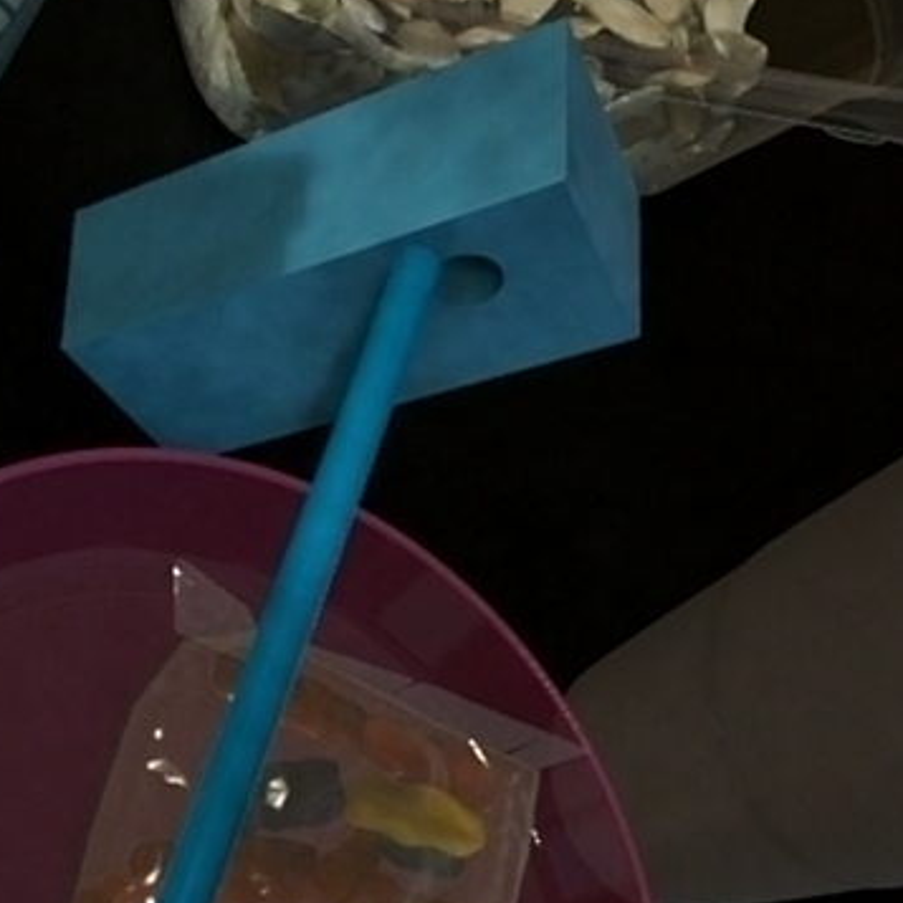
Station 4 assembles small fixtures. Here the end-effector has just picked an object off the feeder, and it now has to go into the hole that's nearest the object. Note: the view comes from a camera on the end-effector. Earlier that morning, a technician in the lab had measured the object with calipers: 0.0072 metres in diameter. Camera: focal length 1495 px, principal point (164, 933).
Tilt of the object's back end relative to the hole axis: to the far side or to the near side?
Near side

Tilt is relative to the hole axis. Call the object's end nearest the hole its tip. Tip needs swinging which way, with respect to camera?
Toward the camera.

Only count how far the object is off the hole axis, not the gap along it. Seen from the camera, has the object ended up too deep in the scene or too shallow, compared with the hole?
Too shallow

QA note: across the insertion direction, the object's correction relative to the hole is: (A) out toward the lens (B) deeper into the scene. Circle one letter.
B

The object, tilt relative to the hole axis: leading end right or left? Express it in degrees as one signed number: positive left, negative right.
-14

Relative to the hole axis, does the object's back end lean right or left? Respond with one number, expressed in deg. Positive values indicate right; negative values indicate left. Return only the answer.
-14

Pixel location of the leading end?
(420, 261)

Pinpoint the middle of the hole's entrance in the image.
(465, 280)

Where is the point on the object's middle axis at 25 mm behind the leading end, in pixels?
(374, 387)

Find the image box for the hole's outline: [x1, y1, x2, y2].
[426, 254, 503, 306]

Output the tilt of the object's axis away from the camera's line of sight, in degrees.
47

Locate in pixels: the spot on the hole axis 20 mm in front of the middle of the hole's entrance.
(462, 390)

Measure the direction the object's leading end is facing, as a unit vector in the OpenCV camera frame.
[0.33, -0.89, 0.31]

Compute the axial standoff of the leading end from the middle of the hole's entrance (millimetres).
3.1

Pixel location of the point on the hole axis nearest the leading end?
(464, 297)

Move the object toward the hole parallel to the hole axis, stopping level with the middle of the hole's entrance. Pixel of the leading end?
(421, 244)

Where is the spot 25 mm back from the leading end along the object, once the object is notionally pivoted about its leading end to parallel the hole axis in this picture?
(415, 402)
